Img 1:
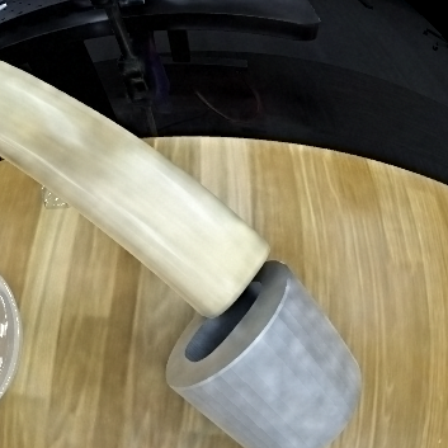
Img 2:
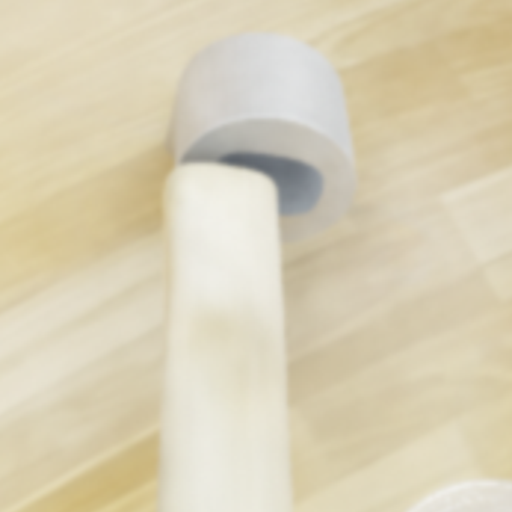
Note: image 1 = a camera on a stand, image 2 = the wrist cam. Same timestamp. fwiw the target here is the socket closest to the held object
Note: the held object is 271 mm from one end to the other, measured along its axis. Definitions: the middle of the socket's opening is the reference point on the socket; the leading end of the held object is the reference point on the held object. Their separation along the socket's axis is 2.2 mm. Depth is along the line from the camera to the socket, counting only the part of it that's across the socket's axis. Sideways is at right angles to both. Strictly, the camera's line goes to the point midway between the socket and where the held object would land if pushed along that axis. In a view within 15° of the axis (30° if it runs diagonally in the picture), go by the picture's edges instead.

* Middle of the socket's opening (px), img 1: [221, 319]
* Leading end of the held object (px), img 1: [238, 283]
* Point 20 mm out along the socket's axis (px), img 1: [167, 268]
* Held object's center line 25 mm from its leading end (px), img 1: [170, 222]
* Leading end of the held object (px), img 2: [219, 188]
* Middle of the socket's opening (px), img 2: [266, 184]
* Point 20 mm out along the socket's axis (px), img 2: [269, 238]
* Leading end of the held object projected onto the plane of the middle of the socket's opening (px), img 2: [219, 183]
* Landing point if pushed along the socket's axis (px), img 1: [244, 288]

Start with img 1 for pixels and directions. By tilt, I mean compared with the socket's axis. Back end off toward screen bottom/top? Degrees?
Toward screen bottom, 2.1°

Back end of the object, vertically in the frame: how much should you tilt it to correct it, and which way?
2.1°, up

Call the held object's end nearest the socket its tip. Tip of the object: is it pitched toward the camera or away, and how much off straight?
Toward, 2.8°

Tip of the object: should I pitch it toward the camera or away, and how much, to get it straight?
Away, 2.8°

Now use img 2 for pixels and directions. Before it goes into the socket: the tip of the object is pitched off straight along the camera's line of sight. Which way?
Toward the lens

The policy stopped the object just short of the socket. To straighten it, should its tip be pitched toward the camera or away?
Its tip should be pitched away from the camera.
